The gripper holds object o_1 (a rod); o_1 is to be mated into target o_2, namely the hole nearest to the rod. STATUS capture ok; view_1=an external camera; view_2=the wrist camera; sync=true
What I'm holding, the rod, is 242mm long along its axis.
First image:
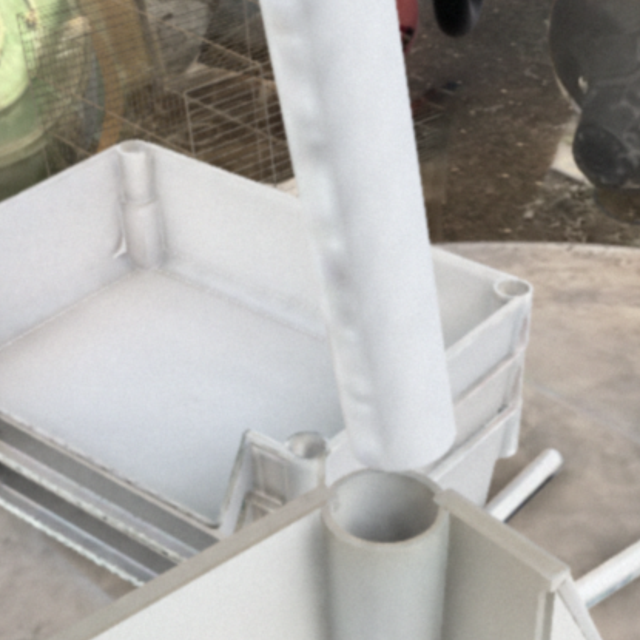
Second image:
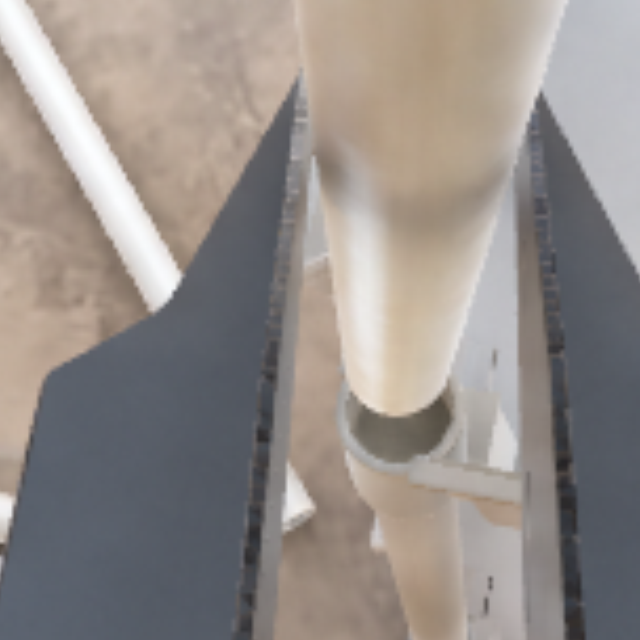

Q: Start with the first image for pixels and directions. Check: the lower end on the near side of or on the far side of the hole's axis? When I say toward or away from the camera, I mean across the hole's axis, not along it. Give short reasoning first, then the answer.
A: The first image: lower end at (402, 439), hole at (384, 506)
The second image: lower end at (397, 361), hole at (400, 408)
Let g be the gap along the axis, d the offset away from the first image's camera, and s the offset to the right in the first image
s ≈ 2.3 mm
In the first image it looks 8.8 mm out along the axis: 0.76 g + 0.65 d - 0.01 s = 8.8
In the second image it looks 0.7 mm across the axis (right is positive): -0.91 d - 0.42 s = 0.7
Solving: g = 13.2 mm, d = -1.8 mm
=> Near side

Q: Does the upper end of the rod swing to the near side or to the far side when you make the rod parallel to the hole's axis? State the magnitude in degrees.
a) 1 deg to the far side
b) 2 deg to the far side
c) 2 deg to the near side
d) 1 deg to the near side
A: c

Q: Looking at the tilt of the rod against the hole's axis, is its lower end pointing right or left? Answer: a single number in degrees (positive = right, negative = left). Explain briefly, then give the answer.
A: Lower end at (402, 439)
50 mm back along its center line: (339, 72)
If it were straight, that would be at (408, 73)
The difference has a component of 69.4 px left
At about 9.17 px/mm, that's 69.4 / 9.17 = 7.6 mm
Its upper end leans asin(7.6 / 50) = 9° that way, so its lower end points right
=> 9
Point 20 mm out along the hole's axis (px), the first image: (385, 389)
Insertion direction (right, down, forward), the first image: [0.02, 0.78, 0.62]
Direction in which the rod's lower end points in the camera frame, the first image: [0.17, 0.80, 0.58]
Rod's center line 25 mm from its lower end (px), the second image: (399, 333)
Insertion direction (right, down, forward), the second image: [-0.02, 0.50, 0.87]
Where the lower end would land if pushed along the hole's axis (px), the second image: (401, 387)
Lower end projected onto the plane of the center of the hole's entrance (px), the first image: (401, 514)
